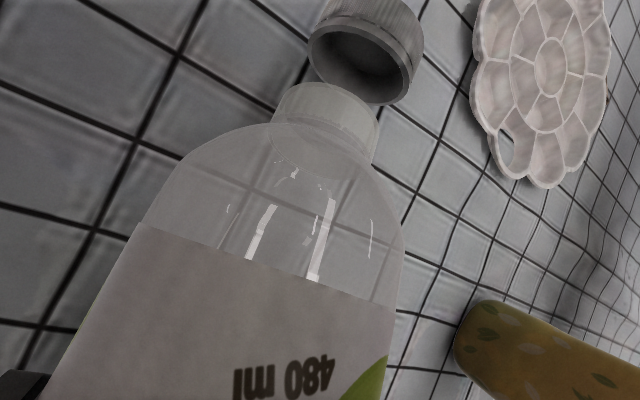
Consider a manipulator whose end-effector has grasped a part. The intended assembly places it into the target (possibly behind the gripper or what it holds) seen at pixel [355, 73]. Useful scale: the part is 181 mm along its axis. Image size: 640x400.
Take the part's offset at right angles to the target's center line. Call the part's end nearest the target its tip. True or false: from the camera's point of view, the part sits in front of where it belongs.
True

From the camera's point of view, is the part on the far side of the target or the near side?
The near side

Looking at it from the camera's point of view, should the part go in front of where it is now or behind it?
behind

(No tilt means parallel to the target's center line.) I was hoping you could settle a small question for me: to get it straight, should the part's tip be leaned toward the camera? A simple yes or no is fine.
Yes

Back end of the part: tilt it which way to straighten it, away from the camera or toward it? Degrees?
Away from the camera, 17.2°

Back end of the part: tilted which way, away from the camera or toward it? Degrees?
Toward the camera, 17.2°

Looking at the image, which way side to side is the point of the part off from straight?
Left

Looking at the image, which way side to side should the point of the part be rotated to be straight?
Right
